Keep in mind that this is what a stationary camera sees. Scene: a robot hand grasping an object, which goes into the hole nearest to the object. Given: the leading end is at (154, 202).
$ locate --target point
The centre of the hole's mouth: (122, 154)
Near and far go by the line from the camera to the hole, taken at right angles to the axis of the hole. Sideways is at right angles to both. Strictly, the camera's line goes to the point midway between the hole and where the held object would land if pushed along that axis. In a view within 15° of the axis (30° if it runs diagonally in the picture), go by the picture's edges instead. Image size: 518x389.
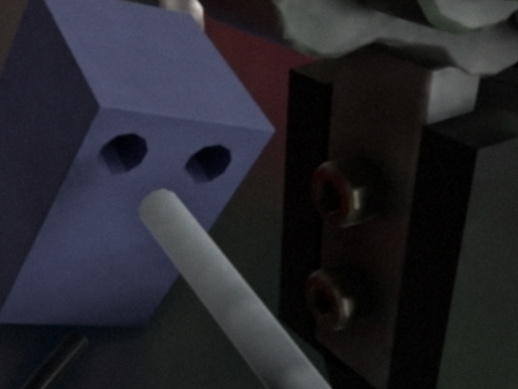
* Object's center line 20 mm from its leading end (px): (221, 289)
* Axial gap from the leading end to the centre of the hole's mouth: 14 mm
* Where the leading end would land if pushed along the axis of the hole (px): (125, 146)
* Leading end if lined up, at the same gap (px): (151, 210)

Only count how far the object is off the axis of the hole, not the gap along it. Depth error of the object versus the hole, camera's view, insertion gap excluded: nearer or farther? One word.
nearer

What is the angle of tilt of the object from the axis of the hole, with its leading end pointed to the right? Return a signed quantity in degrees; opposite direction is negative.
-7.6

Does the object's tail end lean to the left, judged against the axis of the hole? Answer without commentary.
No
